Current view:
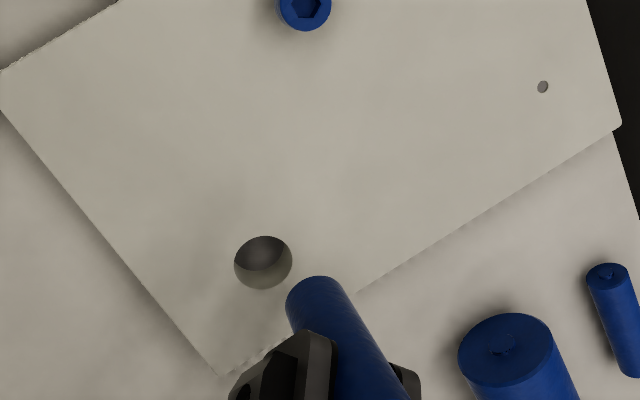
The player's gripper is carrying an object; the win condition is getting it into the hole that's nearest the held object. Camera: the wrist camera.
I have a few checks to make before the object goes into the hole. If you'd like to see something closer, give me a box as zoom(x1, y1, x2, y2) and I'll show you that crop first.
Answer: zoom(160, 180, 380, 400)
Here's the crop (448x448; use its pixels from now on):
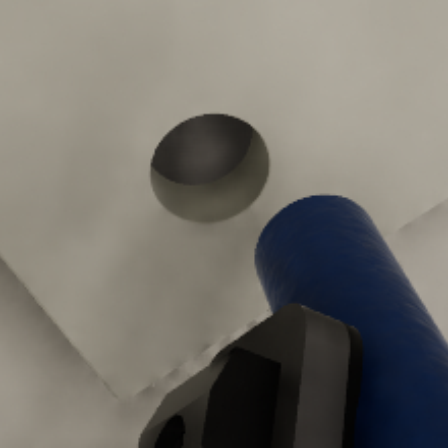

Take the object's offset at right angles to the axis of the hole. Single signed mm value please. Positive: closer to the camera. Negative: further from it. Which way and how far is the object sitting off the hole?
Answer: -3.8

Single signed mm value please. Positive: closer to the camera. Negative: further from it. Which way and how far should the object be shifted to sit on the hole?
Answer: 3.8

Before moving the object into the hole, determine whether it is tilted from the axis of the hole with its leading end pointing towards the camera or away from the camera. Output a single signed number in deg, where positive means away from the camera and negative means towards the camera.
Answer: -1
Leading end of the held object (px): (315, 249)
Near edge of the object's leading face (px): (294, 198)
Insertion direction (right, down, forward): [-0.25, -0.33, 0.91]
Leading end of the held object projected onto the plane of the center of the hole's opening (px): (275, 167)
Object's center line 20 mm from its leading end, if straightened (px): (359, 338)
